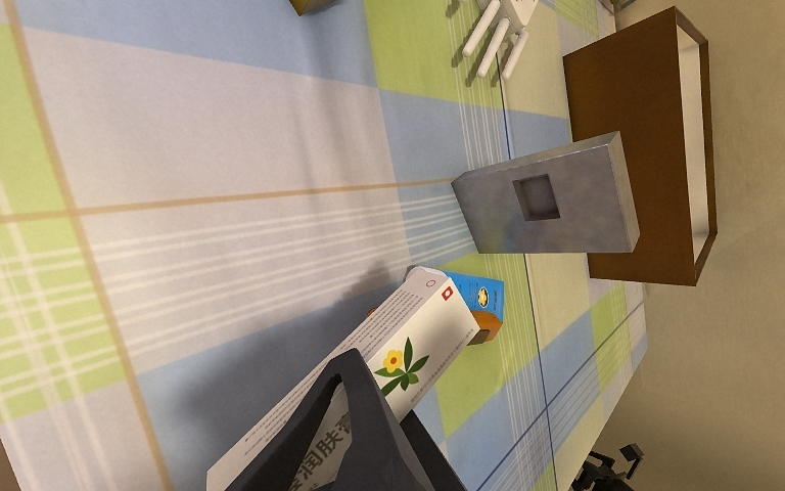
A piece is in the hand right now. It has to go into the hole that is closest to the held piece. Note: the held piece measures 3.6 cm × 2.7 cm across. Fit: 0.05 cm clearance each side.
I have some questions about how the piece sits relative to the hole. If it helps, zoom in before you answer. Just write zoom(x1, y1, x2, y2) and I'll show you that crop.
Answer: zoom(200, 41, 650, 491)
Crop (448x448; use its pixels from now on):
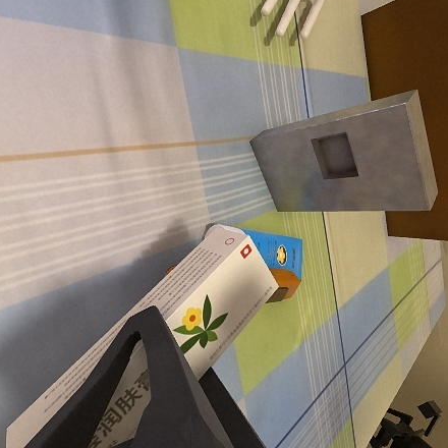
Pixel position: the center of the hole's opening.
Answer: [334, 157]
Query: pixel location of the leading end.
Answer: [247, 255]
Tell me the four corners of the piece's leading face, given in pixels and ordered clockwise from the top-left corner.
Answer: [216, 226], [249, 234], [279, 286], [245, 272]
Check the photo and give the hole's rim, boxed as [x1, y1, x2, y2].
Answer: [310, 131, 359, 179]
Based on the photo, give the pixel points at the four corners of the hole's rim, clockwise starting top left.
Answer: [310, 139], [346, 131], [359, 176], [323, 179]
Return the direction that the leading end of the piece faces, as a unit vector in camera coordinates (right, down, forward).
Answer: [0.70, -0.61, 0.36]
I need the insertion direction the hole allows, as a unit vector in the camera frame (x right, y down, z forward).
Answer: [0.66, -0.53, 0.54]
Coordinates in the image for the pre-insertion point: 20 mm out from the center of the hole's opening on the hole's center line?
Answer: [323, 169]
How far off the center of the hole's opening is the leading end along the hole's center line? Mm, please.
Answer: 127 mm
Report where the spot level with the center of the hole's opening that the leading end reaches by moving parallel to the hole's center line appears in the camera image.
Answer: [339, 152]
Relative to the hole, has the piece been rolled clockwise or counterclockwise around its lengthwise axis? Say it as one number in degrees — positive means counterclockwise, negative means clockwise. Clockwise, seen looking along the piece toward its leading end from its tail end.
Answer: 0.1
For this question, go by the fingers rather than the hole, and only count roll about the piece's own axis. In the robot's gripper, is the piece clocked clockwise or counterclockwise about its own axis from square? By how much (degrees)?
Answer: 0.8 deg counterclockwise
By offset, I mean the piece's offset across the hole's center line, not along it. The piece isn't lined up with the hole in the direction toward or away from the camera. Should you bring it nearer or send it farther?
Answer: Farther
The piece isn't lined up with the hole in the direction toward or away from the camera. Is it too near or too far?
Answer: Too near
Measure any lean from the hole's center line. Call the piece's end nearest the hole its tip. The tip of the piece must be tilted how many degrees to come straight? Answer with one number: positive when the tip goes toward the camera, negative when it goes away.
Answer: -11.7°
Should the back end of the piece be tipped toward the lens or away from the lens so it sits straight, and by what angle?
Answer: Toward the lens, 11.7°
